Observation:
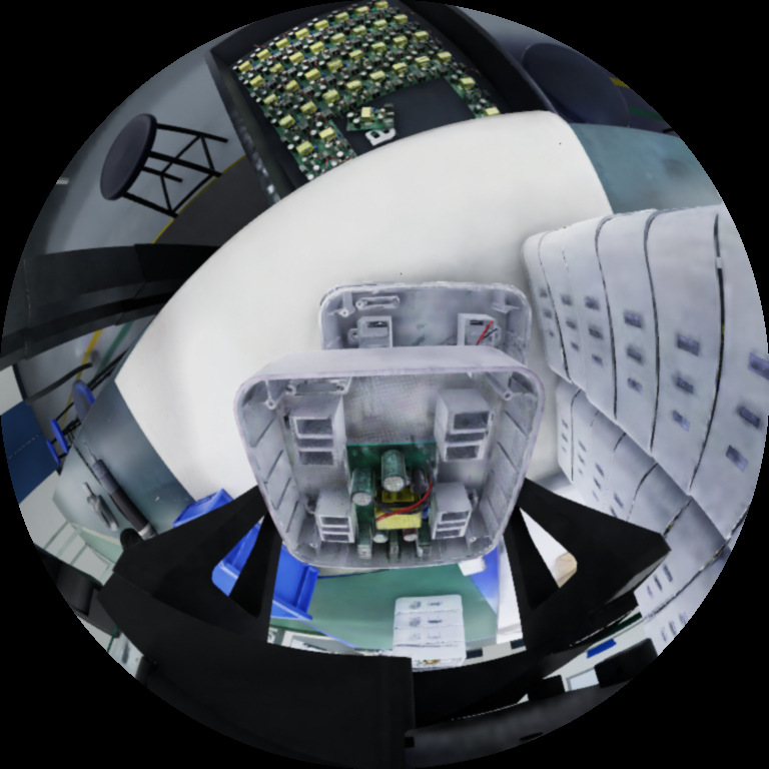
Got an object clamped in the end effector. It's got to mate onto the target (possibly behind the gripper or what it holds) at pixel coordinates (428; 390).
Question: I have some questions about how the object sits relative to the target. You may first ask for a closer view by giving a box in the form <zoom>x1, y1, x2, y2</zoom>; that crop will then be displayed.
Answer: <zoom>210, 110, 640, 540</zoom>
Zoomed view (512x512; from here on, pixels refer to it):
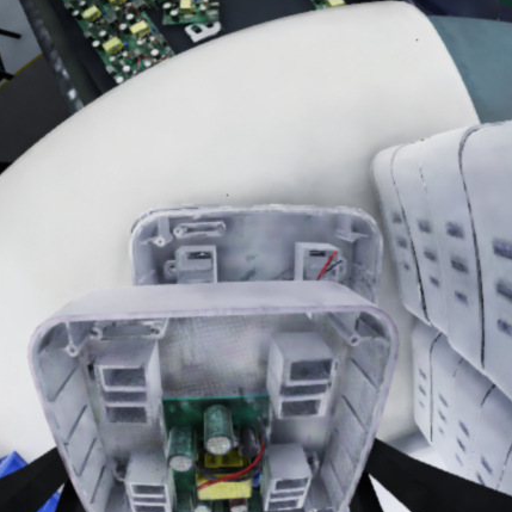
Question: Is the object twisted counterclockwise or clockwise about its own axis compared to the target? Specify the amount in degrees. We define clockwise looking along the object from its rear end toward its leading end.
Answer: 1° clockwise
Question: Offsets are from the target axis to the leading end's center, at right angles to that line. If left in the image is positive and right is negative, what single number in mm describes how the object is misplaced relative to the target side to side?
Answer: +16.8 mm
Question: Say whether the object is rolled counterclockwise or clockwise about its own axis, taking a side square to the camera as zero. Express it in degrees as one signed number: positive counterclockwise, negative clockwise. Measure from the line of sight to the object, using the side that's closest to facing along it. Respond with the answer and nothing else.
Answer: -1
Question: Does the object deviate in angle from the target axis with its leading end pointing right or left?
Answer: left
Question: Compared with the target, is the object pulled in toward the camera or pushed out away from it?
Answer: Pushed out
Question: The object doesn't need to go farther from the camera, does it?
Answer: No, it doesn't.
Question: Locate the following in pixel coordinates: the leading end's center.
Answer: (215, 417)
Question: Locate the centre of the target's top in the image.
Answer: (260, 334)
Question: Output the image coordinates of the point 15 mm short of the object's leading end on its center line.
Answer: (216, 447)
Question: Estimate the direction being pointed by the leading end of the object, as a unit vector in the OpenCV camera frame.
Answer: [-0.01, -0.37, 0.93]
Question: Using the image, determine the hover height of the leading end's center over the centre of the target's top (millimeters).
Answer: 23.7
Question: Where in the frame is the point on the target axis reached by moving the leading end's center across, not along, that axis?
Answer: (266, 364)
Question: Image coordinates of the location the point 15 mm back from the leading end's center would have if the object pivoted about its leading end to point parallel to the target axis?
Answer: (212, 447)
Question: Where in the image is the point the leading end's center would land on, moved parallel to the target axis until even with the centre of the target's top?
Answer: (218, 381)
